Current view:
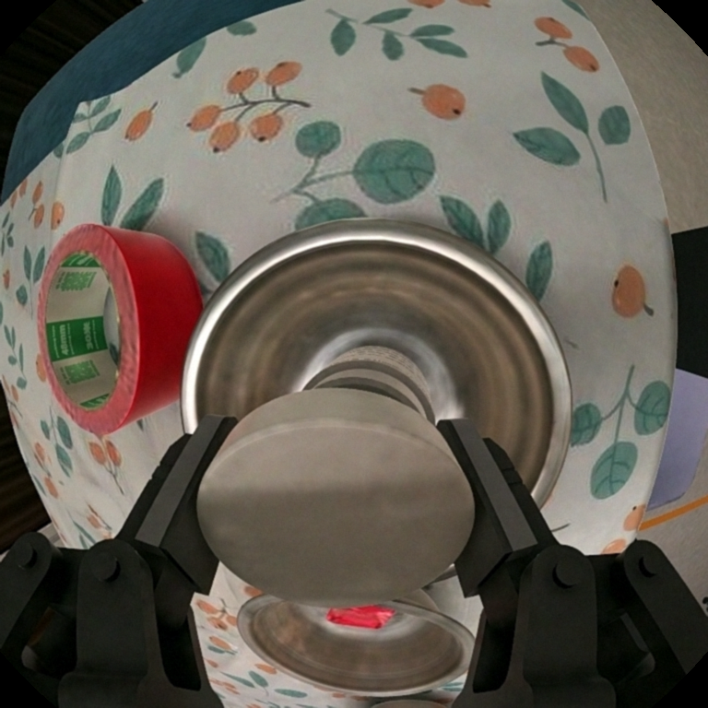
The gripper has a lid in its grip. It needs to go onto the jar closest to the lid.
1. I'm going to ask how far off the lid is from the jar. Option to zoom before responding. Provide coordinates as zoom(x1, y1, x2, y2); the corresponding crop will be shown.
zoom(150, 290, 550, 690)
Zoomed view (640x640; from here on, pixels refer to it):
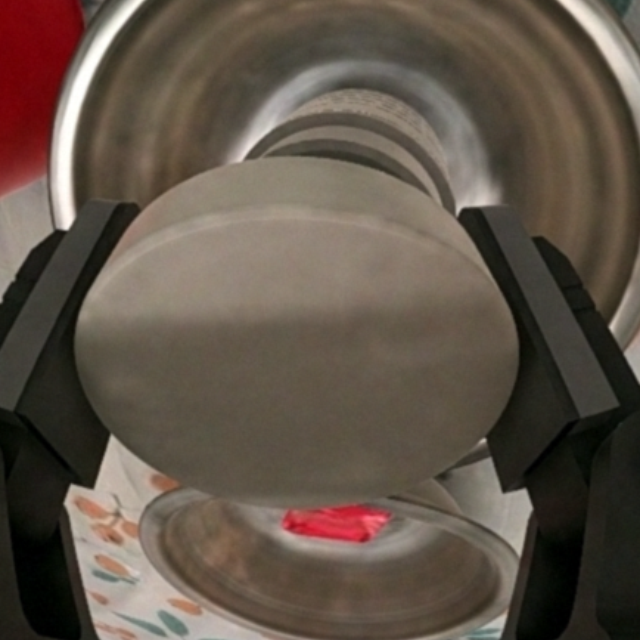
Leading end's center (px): (297, 336)
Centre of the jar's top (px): (329, 253)
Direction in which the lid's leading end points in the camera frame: [-0.03, -0.27, 0.96]
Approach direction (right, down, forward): [0.16, -0.16, 0.97]
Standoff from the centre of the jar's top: 29.4 mm
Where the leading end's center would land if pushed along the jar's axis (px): (331, 244)
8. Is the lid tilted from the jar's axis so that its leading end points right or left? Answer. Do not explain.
Left
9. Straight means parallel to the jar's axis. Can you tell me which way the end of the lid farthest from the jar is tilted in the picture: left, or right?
Right
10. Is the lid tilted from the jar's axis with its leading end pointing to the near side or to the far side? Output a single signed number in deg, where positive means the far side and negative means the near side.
-3
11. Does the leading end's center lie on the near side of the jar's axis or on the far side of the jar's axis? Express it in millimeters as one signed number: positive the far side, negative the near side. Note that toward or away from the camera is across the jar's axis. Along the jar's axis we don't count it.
-1.9
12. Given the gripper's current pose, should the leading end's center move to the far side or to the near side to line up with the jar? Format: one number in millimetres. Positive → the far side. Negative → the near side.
1.9
